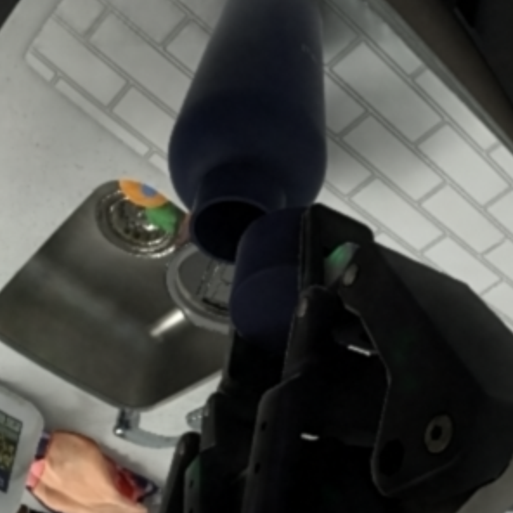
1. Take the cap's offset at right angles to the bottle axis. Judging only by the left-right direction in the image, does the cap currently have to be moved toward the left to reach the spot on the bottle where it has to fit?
Yes
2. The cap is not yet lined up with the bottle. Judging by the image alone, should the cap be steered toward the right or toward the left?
Toward the left
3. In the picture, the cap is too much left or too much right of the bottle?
Too much right
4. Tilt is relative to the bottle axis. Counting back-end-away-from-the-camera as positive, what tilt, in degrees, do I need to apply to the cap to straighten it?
3.6 degrees
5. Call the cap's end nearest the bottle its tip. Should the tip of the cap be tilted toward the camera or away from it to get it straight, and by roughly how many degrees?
Toward the camera, 3.6°
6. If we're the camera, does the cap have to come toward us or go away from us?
away from us
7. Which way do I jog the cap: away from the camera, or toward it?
away
